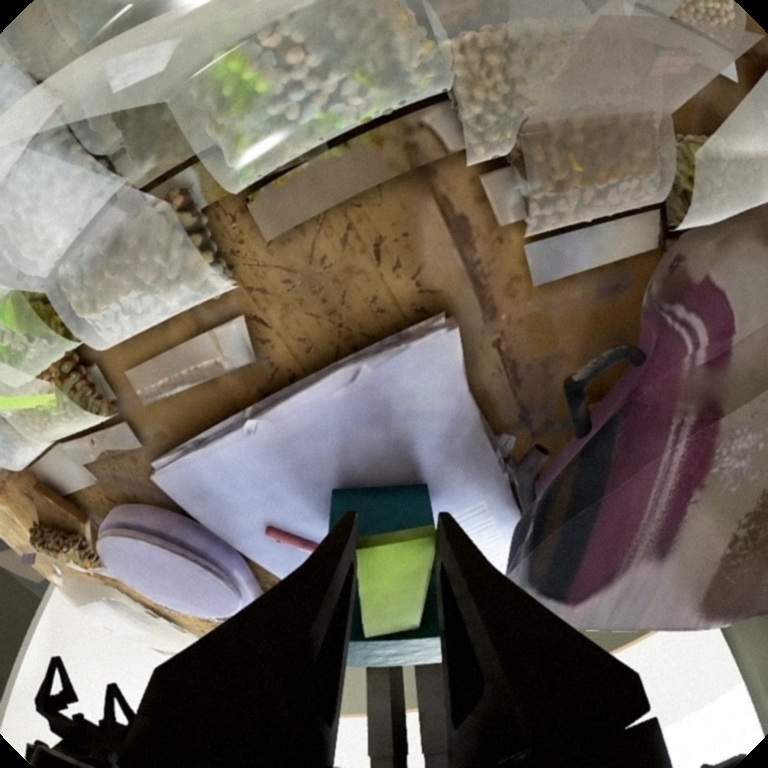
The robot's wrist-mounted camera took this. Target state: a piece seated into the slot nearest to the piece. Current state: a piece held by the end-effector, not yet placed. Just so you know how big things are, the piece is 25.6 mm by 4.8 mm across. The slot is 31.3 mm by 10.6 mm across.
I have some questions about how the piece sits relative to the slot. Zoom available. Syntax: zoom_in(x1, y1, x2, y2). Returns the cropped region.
zoom_in(270, 500, 470, 700)
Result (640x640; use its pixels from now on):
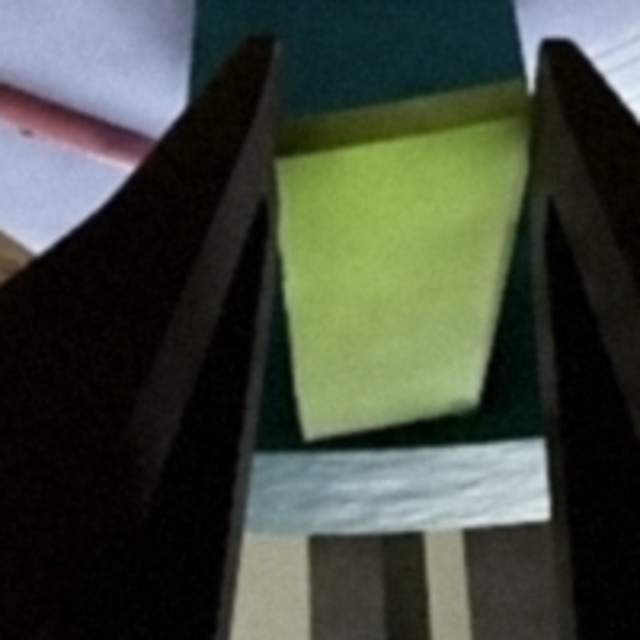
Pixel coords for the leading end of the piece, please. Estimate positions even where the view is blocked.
(388, 411)
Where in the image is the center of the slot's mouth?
(403, 387)
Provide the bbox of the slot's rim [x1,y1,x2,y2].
[296, 350, 512, 422]
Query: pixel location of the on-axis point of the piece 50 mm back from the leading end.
(396, 251)
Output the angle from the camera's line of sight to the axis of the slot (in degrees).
22 degrees
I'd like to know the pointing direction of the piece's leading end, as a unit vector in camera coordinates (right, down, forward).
[0.00, 0.87, 0.49]
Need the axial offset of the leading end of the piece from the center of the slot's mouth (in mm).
0.8 mm
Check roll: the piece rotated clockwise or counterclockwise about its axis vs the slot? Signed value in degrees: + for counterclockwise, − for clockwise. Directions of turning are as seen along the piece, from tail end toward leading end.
10
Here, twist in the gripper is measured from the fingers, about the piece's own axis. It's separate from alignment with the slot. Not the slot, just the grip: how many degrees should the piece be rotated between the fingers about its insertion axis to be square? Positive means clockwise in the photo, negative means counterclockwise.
14°
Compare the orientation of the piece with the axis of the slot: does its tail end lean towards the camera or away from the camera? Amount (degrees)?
away, 1 degree
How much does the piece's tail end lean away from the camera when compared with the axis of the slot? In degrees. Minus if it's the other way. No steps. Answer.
1
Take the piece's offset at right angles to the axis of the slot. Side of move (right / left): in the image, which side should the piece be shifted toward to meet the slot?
Right
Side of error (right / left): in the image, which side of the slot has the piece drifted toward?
Left
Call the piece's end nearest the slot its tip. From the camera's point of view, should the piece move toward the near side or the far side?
Toward the far side.
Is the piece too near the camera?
Yes
